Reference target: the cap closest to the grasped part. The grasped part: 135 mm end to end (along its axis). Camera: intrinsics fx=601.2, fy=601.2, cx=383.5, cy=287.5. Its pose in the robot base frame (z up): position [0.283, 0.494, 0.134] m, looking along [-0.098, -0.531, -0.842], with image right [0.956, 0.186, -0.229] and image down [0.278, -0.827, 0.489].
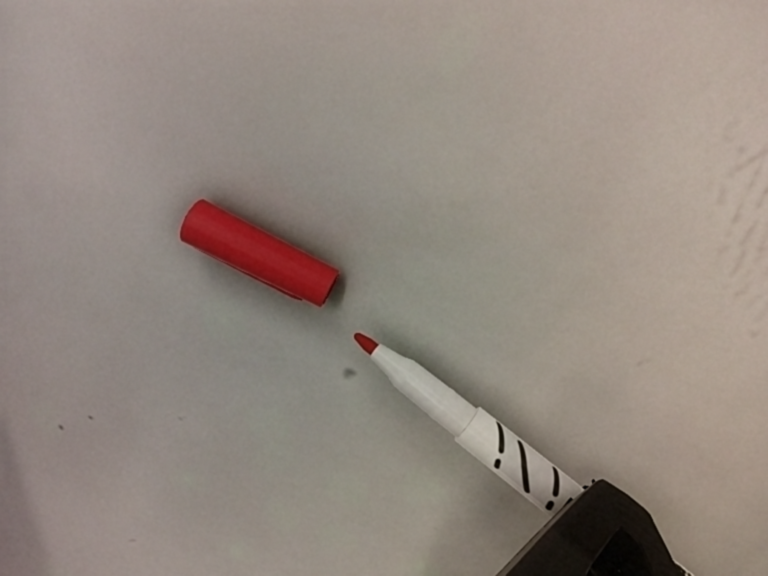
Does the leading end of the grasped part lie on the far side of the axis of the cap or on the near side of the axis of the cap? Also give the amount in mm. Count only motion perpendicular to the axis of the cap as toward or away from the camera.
Can't tell exactly from this view: probably between 19.0 mm to the near side and 0.0 mm. A closer look or another angle would help.

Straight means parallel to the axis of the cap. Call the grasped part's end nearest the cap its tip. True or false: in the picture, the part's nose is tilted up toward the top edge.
True

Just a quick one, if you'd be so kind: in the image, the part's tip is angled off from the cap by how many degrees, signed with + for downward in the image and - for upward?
-12°

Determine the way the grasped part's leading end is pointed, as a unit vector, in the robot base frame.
[-0.93, 0.28, -0.23]

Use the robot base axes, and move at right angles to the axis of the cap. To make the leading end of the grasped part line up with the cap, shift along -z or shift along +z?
-z

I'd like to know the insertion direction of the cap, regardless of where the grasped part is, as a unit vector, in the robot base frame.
[-0.98, 0.22, 0.01]

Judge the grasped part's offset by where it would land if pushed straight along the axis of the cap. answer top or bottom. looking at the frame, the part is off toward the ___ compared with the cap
bottom

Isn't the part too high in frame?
No

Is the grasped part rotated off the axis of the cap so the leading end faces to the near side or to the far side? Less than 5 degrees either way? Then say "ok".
far side
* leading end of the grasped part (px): (354, 334)
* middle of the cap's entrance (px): (330, 289)
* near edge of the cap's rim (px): (329, 288)
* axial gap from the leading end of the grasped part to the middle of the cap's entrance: 10.7 mm
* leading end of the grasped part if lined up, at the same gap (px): (367, 307)
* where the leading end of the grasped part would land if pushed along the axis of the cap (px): (316, 315)
